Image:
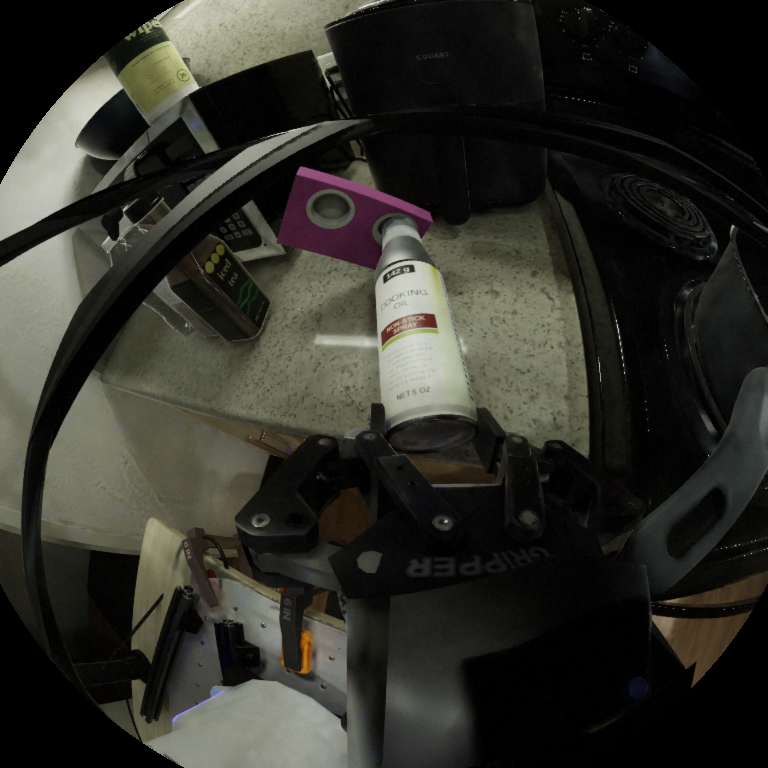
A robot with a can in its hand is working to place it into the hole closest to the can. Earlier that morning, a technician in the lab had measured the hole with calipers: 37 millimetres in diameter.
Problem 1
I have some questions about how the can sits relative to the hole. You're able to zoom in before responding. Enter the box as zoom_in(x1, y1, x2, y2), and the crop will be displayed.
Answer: zoom_in(310, 160, 480, 330)
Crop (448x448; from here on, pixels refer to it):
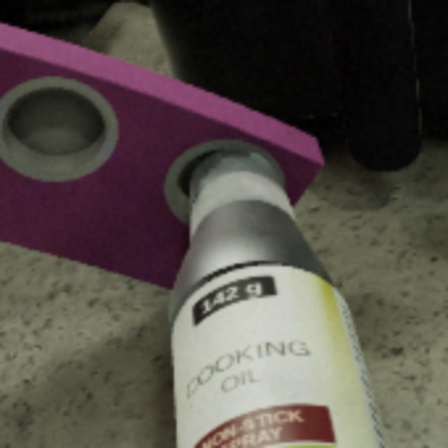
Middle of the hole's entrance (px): (225, 188)
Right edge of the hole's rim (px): (274, 183)
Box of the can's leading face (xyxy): [189, 147, 278, 221]
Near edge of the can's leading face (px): (229, 147)
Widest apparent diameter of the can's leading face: 90 px
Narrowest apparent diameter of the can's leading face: 73 px
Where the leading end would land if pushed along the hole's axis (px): (234, 183)
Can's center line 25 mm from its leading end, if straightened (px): (239, 223)
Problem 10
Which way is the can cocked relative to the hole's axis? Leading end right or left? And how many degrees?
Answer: 1° left
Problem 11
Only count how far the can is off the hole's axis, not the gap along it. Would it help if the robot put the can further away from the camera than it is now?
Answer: Yes
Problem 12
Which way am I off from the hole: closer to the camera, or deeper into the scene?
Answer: Closer to the camera.
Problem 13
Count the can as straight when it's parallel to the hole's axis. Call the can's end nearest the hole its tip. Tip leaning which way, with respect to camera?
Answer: Away from the camera.
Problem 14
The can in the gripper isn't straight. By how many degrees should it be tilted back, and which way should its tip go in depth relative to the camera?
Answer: 4°, tip toward the camera
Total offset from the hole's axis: 4.0 mm
